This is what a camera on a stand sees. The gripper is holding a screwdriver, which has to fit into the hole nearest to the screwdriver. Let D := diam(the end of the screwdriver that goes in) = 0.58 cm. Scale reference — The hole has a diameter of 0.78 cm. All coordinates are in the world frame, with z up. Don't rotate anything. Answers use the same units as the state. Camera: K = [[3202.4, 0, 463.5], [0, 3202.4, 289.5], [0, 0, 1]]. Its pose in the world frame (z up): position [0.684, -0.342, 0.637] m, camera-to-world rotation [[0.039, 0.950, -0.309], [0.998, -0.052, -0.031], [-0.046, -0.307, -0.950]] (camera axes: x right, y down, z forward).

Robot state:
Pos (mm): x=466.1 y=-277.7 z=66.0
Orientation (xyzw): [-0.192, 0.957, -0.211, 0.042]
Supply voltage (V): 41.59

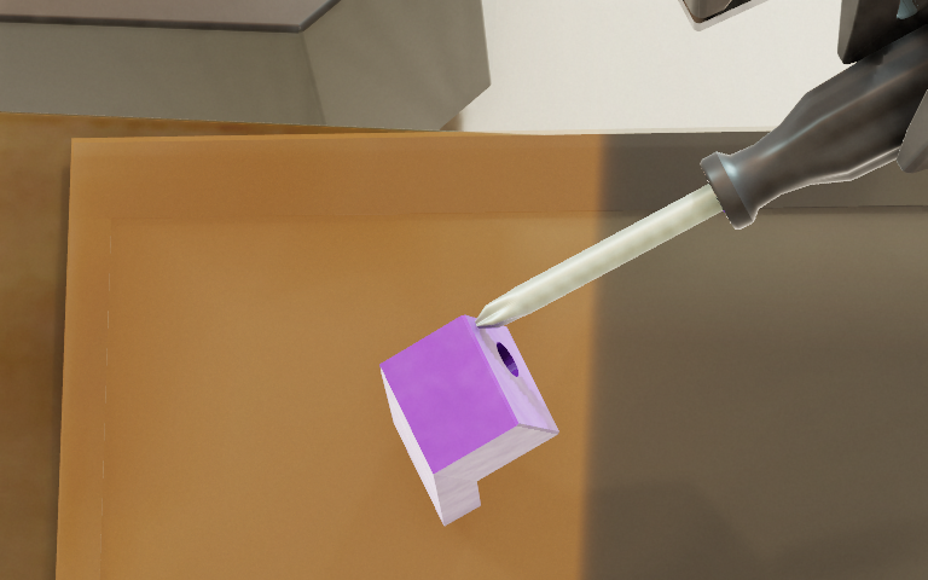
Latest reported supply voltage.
41.59 V

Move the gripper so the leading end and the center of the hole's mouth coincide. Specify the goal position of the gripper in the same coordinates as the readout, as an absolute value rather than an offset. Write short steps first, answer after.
Now at x=466.1 y=-277.7 z=66.0
Move by x=4.4 y=5.5 z=-9.2
x: 466.1 + 4.4 = 470.5
y: -277.7 + 5.5 = -272.2
z: 66.0 - 9.2 = 56.8
Answer: x=470.5 y=-272.2 z=56.8
